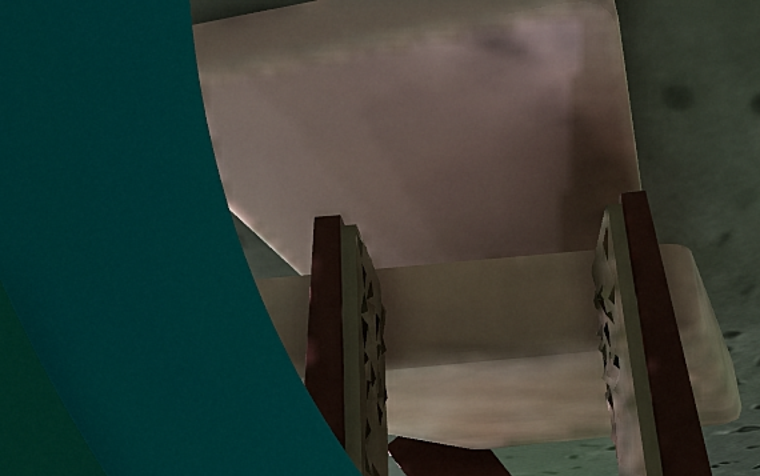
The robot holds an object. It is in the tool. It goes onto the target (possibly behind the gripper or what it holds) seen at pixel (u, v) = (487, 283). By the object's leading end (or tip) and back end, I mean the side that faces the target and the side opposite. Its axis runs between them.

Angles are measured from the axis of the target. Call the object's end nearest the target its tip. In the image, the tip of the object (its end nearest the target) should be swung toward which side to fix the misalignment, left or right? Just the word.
left
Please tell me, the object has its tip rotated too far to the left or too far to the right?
Too far to the right.
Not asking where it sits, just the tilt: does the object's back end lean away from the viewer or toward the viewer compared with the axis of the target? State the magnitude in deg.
7.9 degrees away
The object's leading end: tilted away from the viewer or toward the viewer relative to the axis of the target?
Toward
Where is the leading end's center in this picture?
(514, 343)
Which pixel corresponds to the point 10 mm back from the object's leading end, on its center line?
(518, 387)
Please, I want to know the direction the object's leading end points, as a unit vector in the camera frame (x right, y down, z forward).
[-0.09, -0.95, 0.28]
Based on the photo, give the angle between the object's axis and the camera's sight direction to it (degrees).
75.2
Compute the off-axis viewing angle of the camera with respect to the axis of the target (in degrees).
62.9
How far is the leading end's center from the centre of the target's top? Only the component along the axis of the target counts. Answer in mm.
16.1 mm
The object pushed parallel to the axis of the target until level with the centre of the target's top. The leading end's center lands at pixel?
(505, 280)
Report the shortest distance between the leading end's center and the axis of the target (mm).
4.3
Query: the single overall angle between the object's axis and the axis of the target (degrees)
8.1
